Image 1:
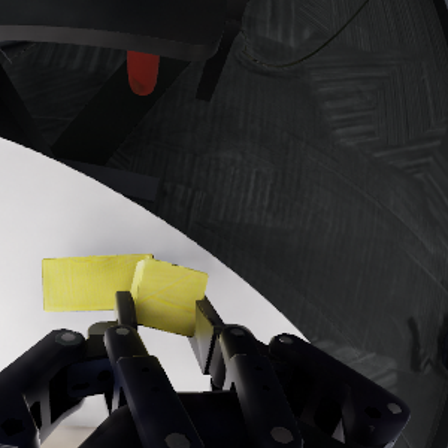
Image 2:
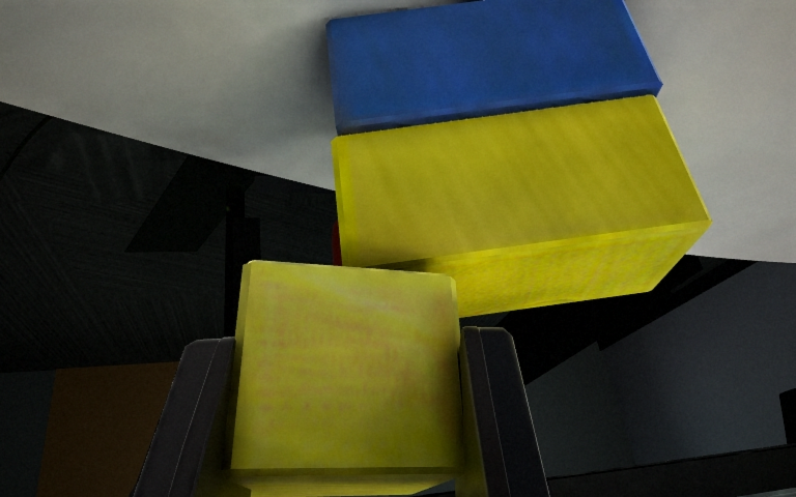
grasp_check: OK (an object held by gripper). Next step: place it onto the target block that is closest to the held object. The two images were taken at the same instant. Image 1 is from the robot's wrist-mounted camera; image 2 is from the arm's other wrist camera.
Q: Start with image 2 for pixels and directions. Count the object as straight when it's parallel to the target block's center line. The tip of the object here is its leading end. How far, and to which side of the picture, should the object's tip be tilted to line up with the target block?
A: 5° to the left

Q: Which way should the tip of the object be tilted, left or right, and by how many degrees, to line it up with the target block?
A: Left, 5 degrees

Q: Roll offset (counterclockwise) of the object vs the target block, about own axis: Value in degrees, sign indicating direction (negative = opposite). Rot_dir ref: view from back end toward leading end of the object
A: -16

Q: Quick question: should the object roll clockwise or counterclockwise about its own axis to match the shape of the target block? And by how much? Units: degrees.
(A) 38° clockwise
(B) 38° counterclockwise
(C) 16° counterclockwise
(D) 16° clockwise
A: C

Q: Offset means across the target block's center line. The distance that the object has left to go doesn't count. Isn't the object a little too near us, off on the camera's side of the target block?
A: Yes

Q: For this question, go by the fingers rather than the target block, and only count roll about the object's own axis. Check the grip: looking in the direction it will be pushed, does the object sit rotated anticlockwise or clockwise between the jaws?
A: It sits rotated clockwise between the jaws.

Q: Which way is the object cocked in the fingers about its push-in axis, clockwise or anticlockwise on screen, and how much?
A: clockwise, 12°

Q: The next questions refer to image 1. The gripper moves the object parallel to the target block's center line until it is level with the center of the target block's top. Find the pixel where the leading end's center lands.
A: [158, 296]

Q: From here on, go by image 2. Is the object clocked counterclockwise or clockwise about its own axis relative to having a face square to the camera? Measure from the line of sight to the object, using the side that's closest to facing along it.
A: Clockwise

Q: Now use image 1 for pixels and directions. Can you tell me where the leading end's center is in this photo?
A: [159, 296]

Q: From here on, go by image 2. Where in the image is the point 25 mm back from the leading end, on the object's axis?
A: [338, 469]

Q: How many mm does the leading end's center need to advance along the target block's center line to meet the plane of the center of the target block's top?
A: 3 mm

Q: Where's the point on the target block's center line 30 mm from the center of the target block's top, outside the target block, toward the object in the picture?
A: [563, 461]

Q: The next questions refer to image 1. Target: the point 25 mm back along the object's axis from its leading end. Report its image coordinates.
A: [169, 297]

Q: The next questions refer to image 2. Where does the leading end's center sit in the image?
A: [340, 305]

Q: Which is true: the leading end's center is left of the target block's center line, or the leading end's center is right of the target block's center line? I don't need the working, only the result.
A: Left

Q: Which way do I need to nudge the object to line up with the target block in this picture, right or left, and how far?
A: Right, 31 mm

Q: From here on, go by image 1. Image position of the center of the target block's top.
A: [97, 282]

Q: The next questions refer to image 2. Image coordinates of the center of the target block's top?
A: [518, 284]

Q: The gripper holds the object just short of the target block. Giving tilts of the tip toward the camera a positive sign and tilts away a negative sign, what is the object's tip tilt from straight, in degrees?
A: -2°

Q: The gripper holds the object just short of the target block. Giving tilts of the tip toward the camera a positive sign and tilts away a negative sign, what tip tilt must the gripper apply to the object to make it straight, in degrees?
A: +2°

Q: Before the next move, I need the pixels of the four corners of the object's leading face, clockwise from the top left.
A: [243, 256], [458, 272], [407, 339], [243, 332]

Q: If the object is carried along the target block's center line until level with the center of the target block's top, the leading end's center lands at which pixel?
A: [338, 290]

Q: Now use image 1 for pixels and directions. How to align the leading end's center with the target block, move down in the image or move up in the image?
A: Up

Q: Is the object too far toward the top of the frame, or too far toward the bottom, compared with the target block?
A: Too far toward the bottom
